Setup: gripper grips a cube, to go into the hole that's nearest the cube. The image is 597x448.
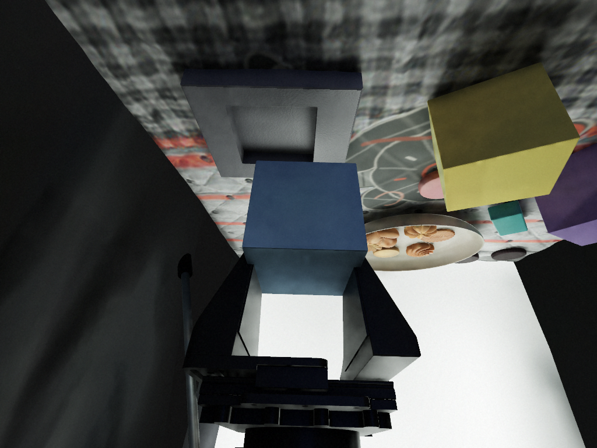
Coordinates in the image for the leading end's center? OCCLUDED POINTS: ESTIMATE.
(304, 195)
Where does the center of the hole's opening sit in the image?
(274, 139)
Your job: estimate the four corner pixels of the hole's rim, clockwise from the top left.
(224, 104), (317, 106), (313, 165), (242, 163)
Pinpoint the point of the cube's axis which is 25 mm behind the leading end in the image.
(304, 225)
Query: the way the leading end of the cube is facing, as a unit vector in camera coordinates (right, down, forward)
[0.03, -0.82, 0.57]
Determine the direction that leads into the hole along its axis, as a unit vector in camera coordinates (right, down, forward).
[0.03, -0.91, 0.42]
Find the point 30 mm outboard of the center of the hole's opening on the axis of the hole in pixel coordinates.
(271, 172)
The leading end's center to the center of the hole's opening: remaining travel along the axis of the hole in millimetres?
46.8 mm
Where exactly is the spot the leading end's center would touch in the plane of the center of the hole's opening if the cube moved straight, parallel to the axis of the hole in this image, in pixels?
(305, 141)
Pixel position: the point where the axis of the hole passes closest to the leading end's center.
(270, 192)
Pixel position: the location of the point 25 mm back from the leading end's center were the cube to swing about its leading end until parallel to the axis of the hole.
(303, 228)
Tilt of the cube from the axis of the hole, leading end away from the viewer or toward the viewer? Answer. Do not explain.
away
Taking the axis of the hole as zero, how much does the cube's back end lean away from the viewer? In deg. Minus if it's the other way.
-10
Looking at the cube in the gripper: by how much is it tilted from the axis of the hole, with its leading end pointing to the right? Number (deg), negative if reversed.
0
